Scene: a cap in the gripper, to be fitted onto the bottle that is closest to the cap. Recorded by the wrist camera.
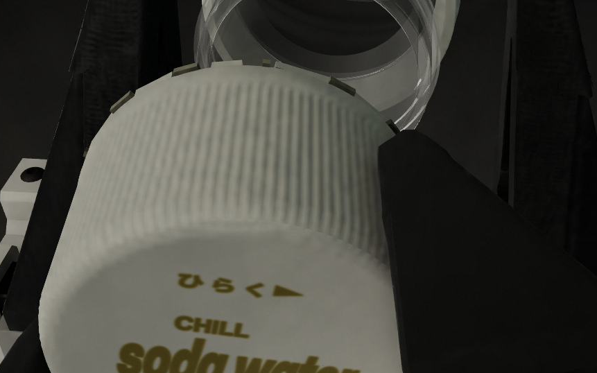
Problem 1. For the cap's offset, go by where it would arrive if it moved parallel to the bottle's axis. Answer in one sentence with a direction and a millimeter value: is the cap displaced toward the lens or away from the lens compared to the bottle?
It is displaced 5 mm away from the lens.
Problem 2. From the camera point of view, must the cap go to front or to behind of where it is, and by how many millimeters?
To front, 5 mm
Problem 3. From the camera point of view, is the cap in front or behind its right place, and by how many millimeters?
Behind, 5 mm
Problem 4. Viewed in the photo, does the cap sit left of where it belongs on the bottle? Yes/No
Yes
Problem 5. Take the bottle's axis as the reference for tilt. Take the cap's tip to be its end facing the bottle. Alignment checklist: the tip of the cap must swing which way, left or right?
right
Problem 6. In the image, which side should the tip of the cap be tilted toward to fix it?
Right
